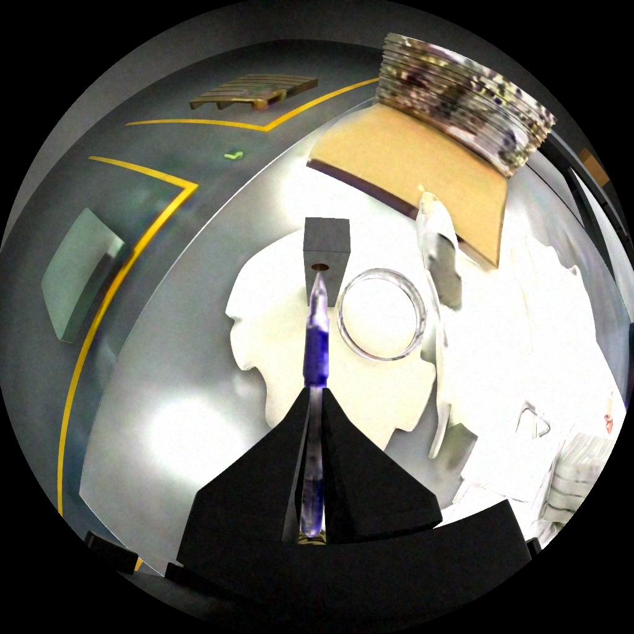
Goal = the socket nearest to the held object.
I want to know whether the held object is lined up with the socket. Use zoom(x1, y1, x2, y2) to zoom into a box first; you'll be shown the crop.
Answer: zoom(280, 230, 380, 330)
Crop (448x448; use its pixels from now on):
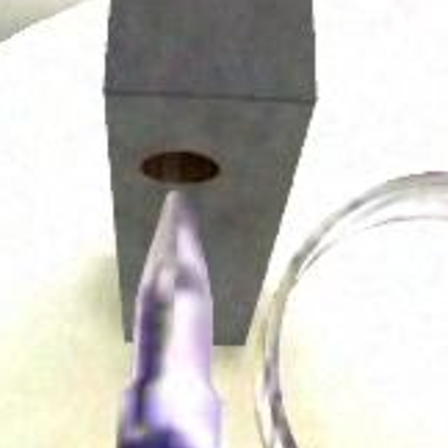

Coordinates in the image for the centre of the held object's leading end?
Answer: (178, 195)

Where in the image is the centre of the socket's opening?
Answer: (180, 169)

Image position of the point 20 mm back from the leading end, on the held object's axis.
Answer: (173, 349)

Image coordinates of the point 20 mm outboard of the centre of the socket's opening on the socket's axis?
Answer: (175, 315)

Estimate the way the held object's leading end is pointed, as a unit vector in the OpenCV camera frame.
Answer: [0.03, -0.97, 0.25]

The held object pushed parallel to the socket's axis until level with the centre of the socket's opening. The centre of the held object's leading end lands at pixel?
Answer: (179, 157)

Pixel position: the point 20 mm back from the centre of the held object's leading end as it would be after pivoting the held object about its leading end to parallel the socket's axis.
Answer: (173, 349)

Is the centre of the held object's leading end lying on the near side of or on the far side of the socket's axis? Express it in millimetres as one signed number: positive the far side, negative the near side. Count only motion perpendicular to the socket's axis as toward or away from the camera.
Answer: -3

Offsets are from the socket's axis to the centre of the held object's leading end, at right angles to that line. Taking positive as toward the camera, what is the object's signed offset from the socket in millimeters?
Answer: +3 mm
